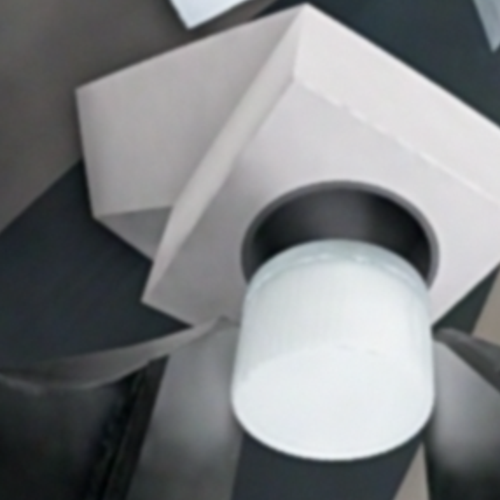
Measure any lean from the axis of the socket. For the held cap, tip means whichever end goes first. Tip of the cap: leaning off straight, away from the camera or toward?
Toward
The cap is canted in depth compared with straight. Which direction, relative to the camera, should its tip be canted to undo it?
Away from the camera
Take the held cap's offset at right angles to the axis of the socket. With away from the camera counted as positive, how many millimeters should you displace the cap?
-3 mm
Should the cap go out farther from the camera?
No
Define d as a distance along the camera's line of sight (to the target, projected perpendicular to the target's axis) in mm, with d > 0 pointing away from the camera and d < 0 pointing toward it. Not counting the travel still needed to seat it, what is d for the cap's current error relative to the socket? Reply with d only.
3
